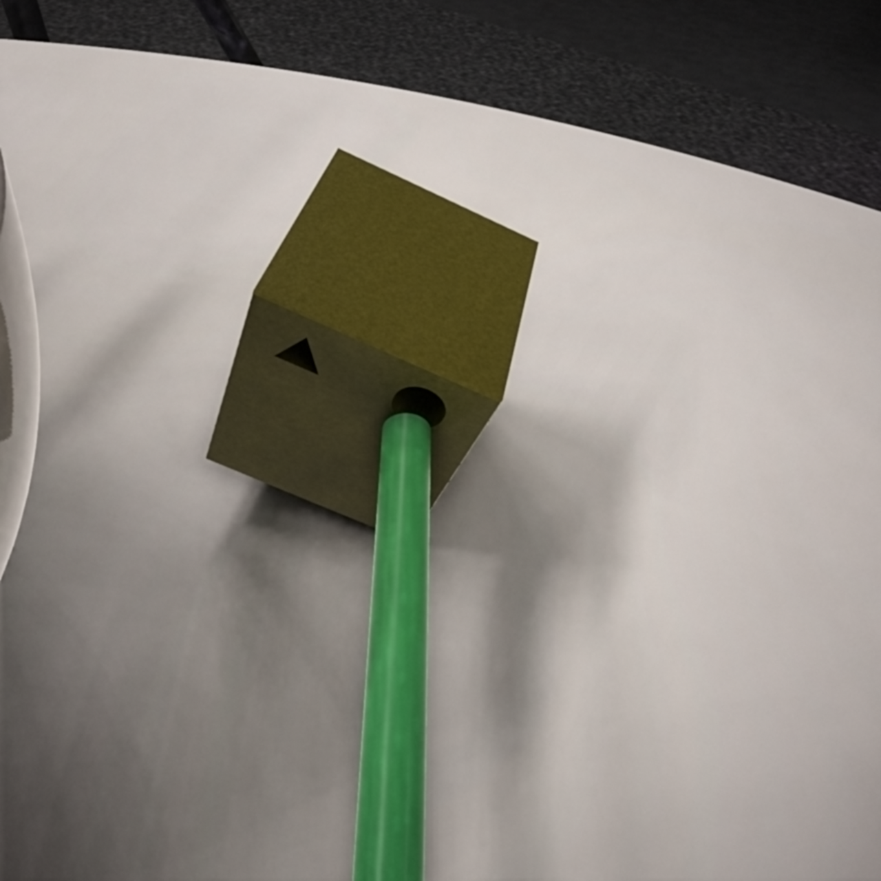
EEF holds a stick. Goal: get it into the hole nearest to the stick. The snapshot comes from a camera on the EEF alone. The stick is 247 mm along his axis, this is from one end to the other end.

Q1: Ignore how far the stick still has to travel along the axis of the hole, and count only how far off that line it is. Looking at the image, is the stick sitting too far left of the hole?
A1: Yes

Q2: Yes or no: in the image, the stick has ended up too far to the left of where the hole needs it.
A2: Yes

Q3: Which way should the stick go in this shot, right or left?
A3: It should go right.

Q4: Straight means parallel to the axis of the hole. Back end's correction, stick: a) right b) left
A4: b

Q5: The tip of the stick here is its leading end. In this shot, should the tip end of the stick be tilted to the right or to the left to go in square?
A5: It should be tilted to the right.

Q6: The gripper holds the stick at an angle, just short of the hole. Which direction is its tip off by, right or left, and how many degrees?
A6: Left, 11 degrees

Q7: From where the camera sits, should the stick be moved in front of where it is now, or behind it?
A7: in front

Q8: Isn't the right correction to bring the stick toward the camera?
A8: Yes

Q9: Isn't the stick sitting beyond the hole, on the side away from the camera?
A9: Yes
